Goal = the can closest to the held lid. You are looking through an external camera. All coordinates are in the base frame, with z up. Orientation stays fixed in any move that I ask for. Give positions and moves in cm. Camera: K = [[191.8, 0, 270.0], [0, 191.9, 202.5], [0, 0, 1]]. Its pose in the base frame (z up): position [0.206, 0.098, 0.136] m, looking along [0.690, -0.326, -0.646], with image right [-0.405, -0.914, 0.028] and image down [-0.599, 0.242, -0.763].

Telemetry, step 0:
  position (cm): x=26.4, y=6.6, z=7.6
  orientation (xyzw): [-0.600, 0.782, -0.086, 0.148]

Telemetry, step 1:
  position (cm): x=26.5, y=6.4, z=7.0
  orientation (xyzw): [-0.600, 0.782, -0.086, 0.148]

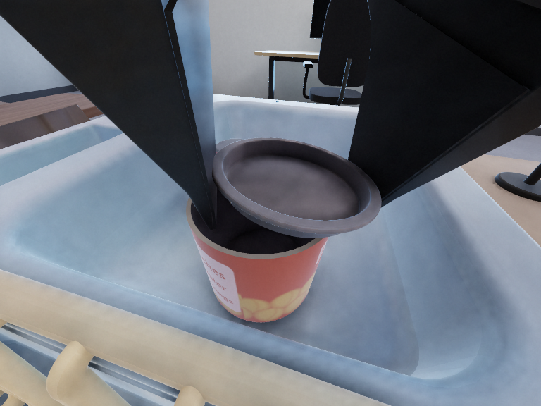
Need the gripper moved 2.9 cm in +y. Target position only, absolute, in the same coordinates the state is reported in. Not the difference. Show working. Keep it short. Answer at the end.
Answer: Now at x=26.5, y=6.4, z=7.0
Move by x=0.0, y=2.9, z=0.0
x: 26.5 + 0.0 = 26.5
y: 6.4 + 2.9 = 9.3
z: 7.0 + 0.0 = 7.0
=> x=26.5, y=9.3, z=7.0

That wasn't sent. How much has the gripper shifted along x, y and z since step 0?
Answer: x=0.1, y=-0.2, z=-0.6
